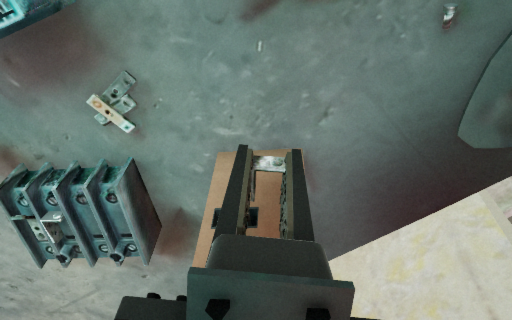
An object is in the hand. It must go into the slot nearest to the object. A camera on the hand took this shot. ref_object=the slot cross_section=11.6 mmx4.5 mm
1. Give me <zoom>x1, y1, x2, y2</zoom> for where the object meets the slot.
<zoom>210, 140, 310, 240</zoom>
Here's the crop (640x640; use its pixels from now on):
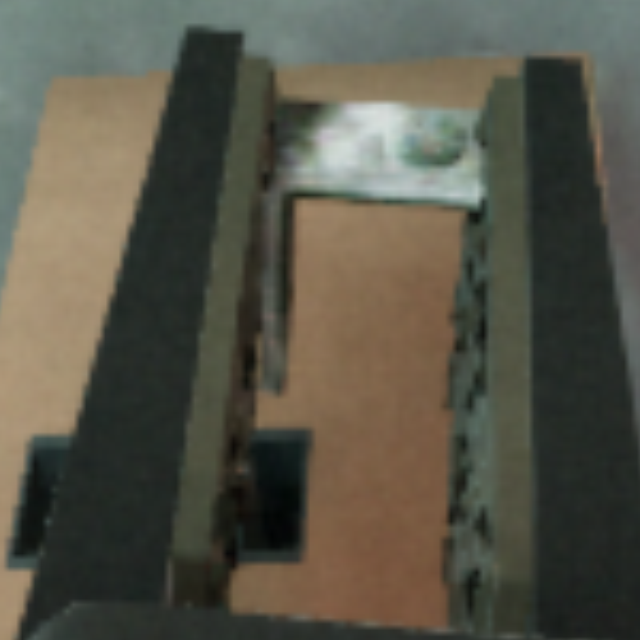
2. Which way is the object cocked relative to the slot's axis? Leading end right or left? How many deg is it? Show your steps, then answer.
Leading end at (275, 366)
20 mm back along its center line: (282, 159)
If it were straight, that would be at (246, 163)
The difference has a component of 35.9 px right
At about 14.26 px/mm, that's 35.9 / 14.26 = 2.5 mm
Its rear end leans asin(2.5 / 20) = 7° that way, so its leading end points left
Answer: left, 7°
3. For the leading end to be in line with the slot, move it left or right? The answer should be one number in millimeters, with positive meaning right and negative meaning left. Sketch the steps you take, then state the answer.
Leading end at (275, 366), slot at (273, 493)
Gap along the axis ≈ 14.3 mm
Pushed straight in, it lands at (294, 494)
Its miss has a component of 20.8 px right
Scale that way ≈ 12.52 px/mm
Offset = 20.8 / 12.52 = 1.7 mm
Answer: -1.7
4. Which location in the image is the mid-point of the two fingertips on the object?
(368, 192)
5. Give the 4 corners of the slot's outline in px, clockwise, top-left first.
(249, 440), (304, 438), (297, 549), (239, 550)
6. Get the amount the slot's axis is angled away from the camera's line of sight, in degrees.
42°
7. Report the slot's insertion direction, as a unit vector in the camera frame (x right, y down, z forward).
[0.10, 0.78, 0.62]
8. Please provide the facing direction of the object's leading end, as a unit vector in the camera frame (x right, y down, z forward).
[-0.03, 0.79, 0.61]
